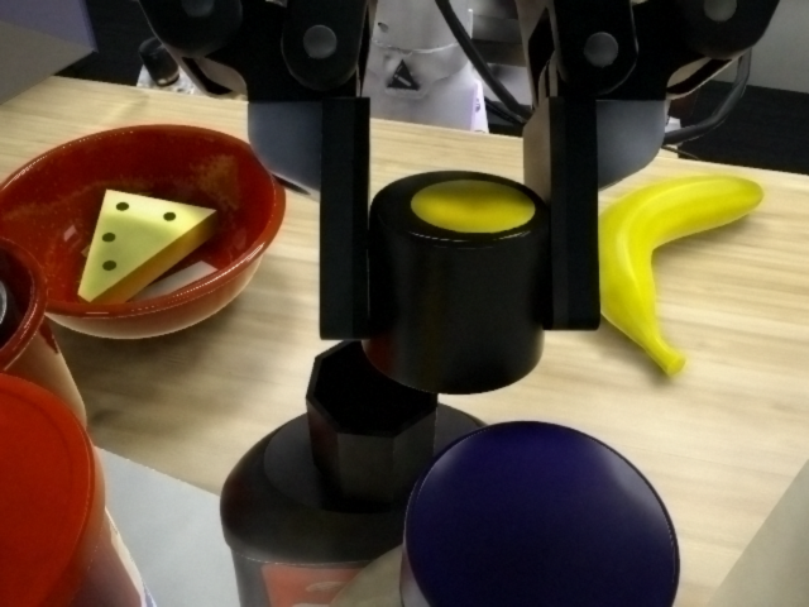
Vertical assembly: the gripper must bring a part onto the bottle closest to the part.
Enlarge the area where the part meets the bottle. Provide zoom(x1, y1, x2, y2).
zoom(250, 160, 660, 570)
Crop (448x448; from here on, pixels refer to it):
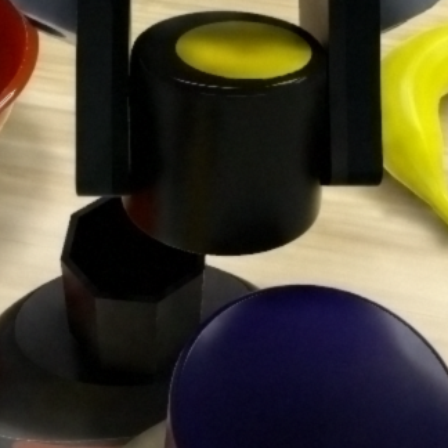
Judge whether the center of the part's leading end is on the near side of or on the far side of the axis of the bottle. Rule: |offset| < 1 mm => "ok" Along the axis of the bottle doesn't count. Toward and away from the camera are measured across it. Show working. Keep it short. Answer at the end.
Leading end at (220, 194), bottle at (135, 242)
Gap along the axis ≈ 13.9 mm
Pushed straight on, it lands at (216, 248)
Its miss has a component of 3.3 px to the near side
Scale that way ≈ 4.52 px/mm
Offset = 3.3 / 4.52 = 0.7 mm
Final answer: ok
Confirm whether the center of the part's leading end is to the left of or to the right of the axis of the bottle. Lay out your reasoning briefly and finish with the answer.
Leading end at (220, 194), bottle at (135, 242)
Gap along the axis ≈ 13.9 mm
Pushed straight on, it lands at (216, 248)
Its miss has a component of 80.6 px right
Scale that way ≈ 5.76 px/mm
Offset = 80.6 / 5.76 = 14.0 mm
Final answer: right
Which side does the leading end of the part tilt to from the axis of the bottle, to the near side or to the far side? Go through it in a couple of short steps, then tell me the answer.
If it were straight, the part would be seen about 42° from end-on
It's seen about 55° from end-on
Its top leans 55 - 42 = 13° to the far side, so its leading end points to the near side
Final answer: near side
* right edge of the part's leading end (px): (320, 196)
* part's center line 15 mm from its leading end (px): (225, 113)
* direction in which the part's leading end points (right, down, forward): [-0.01, 0.85, 0.53]
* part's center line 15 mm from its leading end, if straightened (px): (226, 126)
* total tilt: 13 degrees
